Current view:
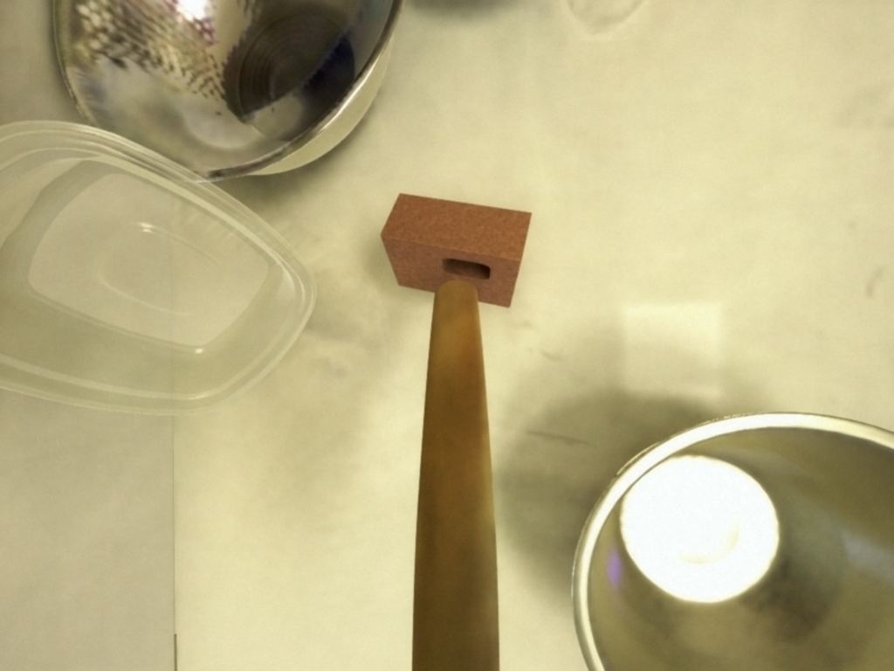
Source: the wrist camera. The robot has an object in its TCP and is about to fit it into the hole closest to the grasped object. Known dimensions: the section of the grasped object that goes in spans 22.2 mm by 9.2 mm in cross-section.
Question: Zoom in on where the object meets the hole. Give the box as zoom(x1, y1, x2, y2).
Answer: zoom(340, 200, 560, 420)
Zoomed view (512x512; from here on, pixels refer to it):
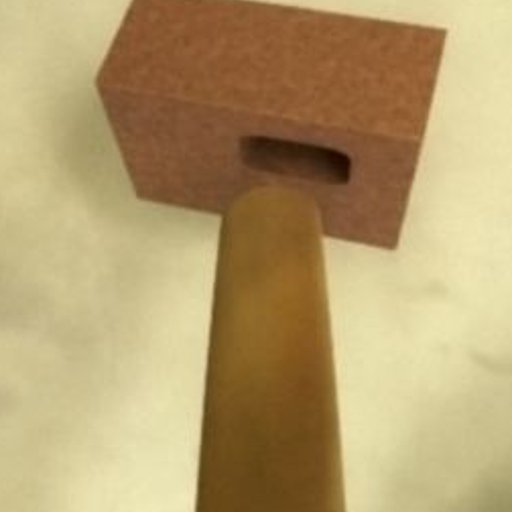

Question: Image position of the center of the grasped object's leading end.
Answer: (270, 201)

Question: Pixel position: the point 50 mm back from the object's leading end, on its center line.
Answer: (270, 402)

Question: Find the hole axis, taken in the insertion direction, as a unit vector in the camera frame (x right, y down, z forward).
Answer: [0.27, -0.88, 0.39]

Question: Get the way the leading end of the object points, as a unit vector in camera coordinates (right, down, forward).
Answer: [0.02, -0.81, 0.59]

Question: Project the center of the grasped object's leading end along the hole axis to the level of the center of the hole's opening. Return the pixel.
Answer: (288, 143)

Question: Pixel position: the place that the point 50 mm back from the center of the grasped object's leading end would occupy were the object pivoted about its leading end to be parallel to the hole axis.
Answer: (204, 415)

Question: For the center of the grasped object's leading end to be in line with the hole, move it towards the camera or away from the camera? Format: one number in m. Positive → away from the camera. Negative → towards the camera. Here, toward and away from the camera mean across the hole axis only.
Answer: +0.0053

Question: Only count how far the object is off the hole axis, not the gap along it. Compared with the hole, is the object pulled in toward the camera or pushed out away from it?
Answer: Pulled in

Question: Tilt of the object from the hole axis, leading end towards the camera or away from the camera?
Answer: away

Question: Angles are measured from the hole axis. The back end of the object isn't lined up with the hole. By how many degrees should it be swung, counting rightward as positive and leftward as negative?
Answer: -12°

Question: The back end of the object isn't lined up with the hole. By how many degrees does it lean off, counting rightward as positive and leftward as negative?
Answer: +12°

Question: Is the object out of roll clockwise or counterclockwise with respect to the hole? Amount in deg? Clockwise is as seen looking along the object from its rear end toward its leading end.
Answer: counterclockwise, 2°
